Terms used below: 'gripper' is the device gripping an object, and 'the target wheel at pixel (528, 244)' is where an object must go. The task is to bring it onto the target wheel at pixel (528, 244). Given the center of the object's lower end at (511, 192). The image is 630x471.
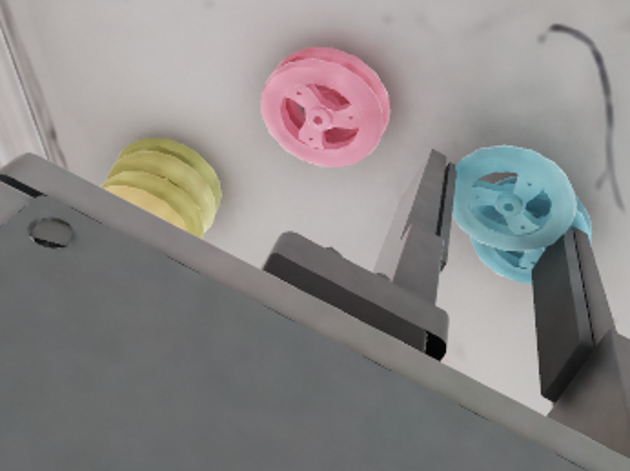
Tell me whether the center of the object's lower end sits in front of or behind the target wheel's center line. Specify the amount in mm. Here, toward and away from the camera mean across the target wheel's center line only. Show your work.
Leading end at (511, 192), target wheel at (528, 244)
Gap along the axis ≈ 1.4 mm
Pushed straight on, it lands at (512, 188)
Its miss has a component of 51.0 px toward the viewer
Scale that way ≈ 3.04 px/mm
Offset = 51.0 / 3.04 = 16.8 mm
So: in front, 16.8 mm

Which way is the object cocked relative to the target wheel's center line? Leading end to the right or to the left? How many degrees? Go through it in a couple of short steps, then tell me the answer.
Leading end at (511, 192)
10 mm back along its center line: (505, 223)
If it were straight, that would be at (504, 223)
The difference has a component of 0.5 px to the right
At about 4.47 px/mm, that's 0.5 / 4.47 = 0.1 mm
Its rear end leans asin(0.1 / 10) = 1° that way, so its leading end points to the left
So: left, 1°

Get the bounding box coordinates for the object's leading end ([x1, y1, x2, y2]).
[449, 141, 575, 238]

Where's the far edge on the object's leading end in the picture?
(503, 237)
